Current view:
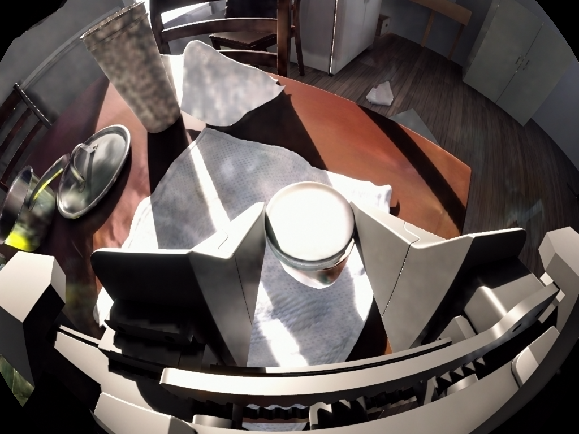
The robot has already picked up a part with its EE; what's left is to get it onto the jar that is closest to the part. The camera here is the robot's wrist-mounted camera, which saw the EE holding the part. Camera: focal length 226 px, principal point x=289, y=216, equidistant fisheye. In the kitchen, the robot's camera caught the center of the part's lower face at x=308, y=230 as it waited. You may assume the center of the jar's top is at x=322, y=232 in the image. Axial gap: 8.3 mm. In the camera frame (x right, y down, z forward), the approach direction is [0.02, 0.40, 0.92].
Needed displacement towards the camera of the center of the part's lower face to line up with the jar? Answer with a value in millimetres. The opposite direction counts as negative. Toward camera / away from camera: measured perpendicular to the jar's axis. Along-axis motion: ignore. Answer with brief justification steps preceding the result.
Bottom at x=308, y=230, jar at x=322, y=232
Gap along the axis ≈ 8.3 mm
Pushed straight on, it lands at x=307, y=235
Its miss has a component of 6.0 px nearer to the camera
Scale that way ≈ 1.77 px/mm
Offset = 6.0 / 1.77 = 3.4 mm
So: -3.4
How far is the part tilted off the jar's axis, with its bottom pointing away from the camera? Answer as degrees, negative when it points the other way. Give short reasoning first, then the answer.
If it were straight, the part would be seen about 20° from end-on
It's seen about 25° from end-on
Its back end leans 25 - 20 = 5° further from the camera, so its bottom points nearer to the camera
So: -5
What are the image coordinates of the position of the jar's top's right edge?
x=354, y=241
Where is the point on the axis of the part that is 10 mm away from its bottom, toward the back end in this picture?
x=310, y=220
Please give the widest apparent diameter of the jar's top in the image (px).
66 px
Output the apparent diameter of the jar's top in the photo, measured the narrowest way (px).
62 px
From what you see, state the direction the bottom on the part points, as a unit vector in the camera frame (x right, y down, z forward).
[-0.01, 0.47, 0.88]
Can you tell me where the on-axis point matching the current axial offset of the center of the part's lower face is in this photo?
x=324, y=227
